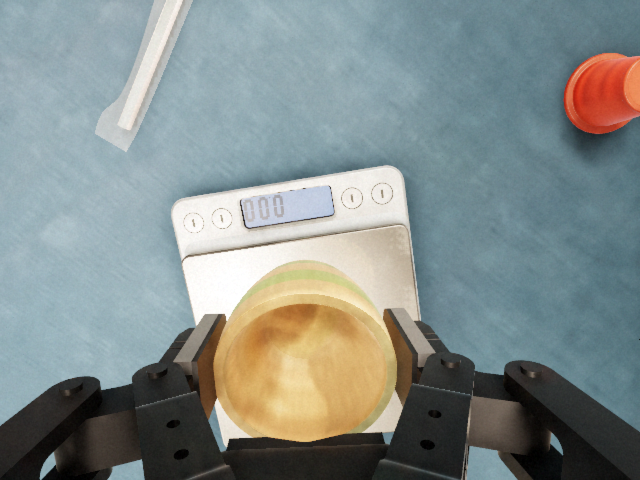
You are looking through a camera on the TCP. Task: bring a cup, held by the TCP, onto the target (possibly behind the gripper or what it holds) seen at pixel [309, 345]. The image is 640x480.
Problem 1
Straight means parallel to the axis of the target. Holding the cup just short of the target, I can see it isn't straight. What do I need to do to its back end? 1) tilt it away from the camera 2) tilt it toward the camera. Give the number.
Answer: 2
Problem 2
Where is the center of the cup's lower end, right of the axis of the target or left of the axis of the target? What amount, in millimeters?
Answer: 4.6 mm left
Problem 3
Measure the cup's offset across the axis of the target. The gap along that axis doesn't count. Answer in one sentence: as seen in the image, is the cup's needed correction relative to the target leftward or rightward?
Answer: Its needed correction is rightward.
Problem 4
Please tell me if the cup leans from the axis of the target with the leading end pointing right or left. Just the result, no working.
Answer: Left
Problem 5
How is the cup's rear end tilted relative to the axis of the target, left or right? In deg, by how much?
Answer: 6° right
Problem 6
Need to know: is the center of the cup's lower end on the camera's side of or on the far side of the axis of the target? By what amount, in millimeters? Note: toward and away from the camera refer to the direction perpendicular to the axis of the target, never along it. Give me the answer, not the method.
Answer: 17.8 mm to the camera's side
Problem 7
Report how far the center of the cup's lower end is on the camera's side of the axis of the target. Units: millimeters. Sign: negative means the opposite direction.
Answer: +17.8
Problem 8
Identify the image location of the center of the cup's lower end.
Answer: [305, 311]
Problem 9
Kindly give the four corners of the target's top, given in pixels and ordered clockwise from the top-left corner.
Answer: [178, 256], [409, 222], [434, 429], [224, 451]
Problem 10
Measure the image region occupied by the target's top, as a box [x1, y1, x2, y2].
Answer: [178, 222, 434, 451]
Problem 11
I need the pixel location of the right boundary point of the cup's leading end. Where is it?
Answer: [360, 319]
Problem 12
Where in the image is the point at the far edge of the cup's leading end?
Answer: [295, 359]
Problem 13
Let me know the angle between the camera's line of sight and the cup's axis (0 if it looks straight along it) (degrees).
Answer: 27
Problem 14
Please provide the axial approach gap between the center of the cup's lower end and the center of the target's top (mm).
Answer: 6.2
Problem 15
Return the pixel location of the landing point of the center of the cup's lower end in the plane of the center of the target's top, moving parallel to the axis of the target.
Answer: [306, 306]
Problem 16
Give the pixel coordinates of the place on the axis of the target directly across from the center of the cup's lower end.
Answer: [308, 351]
